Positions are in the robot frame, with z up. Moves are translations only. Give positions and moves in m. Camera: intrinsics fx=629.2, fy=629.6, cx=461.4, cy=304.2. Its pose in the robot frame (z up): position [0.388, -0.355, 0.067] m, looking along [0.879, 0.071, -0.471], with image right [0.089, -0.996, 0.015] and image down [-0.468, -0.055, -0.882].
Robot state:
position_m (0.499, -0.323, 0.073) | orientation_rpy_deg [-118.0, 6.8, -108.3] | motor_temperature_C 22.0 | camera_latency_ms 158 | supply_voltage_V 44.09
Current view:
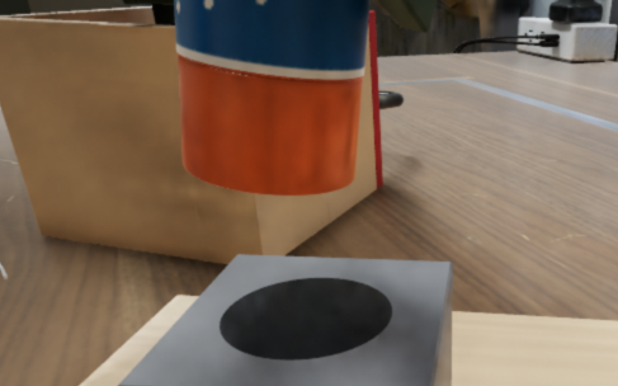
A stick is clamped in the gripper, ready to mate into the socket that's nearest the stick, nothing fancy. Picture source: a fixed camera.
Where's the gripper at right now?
(0.499, -0.323, 0.073)
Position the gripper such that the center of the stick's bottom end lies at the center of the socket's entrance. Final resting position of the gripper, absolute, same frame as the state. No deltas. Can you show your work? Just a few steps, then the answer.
Now at (0.499, -0.323, 0.073)
Move by (-0.002, -0.004, -0.026)
x: 0.499 - 0.002 = 0.497
y: -0.323 - 0.004 = -0.327
z: 0.073 - 0.026 = 0.047
So: (0.497, -0.327, 0.047)
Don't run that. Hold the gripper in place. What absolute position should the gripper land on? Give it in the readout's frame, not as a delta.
(0.499, -0.323, 0.073)
